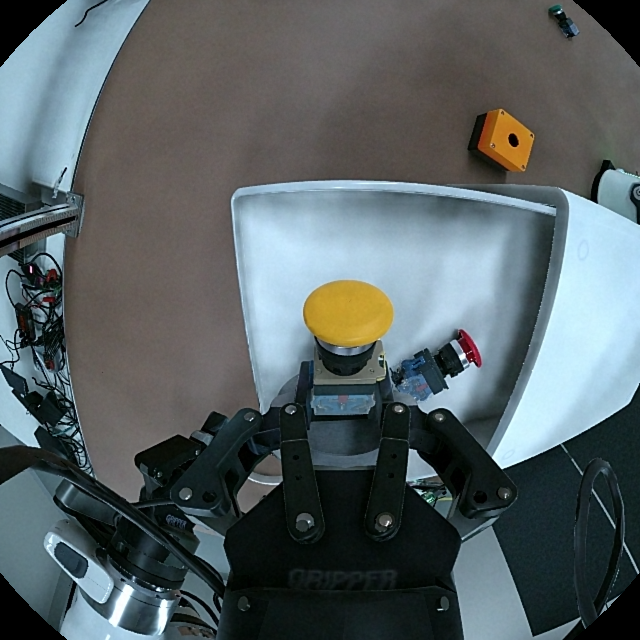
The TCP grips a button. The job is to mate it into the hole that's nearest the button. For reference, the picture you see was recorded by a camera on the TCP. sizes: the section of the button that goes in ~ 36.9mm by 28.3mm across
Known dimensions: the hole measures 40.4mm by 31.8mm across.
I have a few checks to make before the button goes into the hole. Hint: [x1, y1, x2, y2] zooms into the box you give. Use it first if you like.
[240, 220, 460, 440]
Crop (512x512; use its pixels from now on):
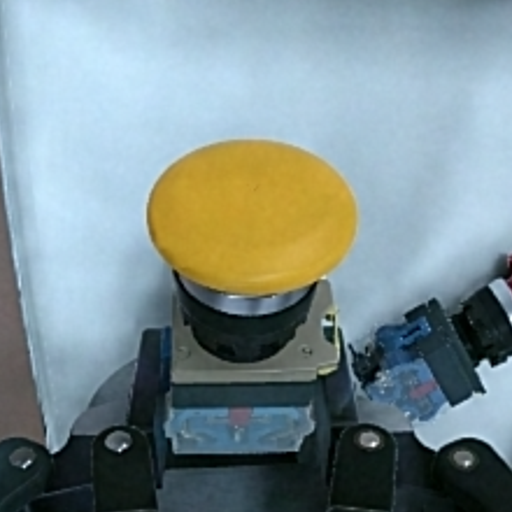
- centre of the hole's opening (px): [234, 424]
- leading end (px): [234, 411]
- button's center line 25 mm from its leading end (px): [238, 360]
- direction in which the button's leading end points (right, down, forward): [0.02, 0.71, 0.71]
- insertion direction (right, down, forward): [-0.01, 0.89, 0.45]
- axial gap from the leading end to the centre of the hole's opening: 4.6 mm
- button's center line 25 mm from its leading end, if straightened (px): [239, 337]
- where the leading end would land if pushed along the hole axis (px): [233, 423]

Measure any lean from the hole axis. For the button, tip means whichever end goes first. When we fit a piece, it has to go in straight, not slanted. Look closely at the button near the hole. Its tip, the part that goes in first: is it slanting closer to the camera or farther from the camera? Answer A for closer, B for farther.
B

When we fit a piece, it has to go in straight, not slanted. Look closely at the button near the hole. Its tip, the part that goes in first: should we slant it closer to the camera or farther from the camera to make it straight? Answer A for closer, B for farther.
A

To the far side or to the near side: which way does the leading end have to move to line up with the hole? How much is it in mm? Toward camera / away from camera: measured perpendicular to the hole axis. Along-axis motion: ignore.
0.4 mm to the near side

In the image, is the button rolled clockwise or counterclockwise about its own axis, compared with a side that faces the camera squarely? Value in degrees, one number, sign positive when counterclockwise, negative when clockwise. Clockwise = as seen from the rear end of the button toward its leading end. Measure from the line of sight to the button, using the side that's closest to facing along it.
6

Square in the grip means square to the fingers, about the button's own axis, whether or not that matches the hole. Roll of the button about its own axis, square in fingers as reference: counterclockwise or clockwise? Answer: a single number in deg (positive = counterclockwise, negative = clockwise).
2

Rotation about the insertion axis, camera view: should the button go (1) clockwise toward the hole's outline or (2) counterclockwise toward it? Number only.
2

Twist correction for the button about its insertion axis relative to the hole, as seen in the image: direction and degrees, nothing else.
counterclockwise 4°

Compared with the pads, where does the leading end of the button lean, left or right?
left
